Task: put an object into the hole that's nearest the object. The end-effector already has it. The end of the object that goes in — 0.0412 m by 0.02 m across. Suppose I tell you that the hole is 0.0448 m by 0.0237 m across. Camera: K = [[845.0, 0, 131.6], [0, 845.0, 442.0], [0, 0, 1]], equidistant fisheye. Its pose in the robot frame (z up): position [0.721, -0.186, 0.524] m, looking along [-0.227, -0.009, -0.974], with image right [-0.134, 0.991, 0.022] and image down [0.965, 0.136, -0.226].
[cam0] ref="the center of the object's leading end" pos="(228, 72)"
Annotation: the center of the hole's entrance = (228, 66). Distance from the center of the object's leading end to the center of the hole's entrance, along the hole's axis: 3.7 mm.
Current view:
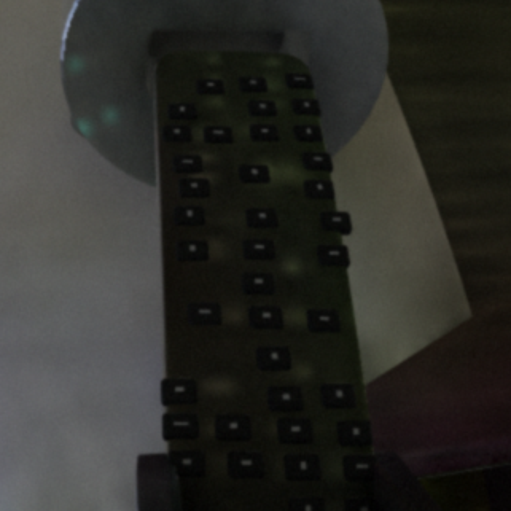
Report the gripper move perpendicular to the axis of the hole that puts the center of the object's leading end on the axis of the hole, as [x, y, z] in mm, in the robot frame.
[-0.1, 0.5, 0.1]
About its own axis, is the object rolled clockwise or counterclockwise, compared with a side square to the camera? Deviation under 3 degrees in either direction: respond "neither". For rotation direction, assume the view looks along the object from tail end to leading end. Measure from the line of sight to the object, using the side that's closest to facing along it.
clockwise
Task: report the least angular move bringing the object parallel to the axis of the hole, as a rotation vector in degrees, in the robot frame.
[2, -15, 2]
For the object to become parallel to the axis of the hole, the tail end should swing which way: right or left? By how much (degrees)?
8 degrees right
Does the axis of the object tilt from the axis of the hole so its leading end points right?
yes
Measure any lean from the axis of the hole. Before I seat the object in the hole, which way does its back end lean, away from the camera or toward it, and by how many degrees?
Away from the camera, by 14 degrees.
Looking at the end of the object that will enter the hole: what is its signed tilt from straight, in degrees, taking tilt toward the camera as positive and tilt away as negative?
14°
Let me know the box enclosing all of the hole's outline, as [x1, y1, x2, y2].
[146, 28, 312, 103]
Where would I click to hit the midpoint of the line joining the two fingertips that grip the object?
(263, 493)
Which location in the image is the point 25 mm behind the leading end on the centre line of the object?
(236, 138)
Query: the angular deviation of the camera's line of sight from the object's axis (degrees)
43
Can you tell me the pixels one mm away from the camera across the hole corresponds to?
3.1
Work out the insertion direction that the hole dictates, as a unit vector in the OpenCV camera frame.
[-0.06, -0.79, 0.61]
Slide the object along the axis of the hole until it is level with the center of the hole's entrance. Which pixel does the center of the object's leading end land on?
(226, 66)
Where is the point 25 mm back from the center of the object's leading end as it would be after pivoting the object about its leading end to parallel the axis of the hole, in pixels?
(243, 118)
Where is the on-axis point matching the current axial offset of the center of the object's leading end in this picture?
(230, 72)
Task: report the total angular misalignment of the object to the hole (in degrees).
16
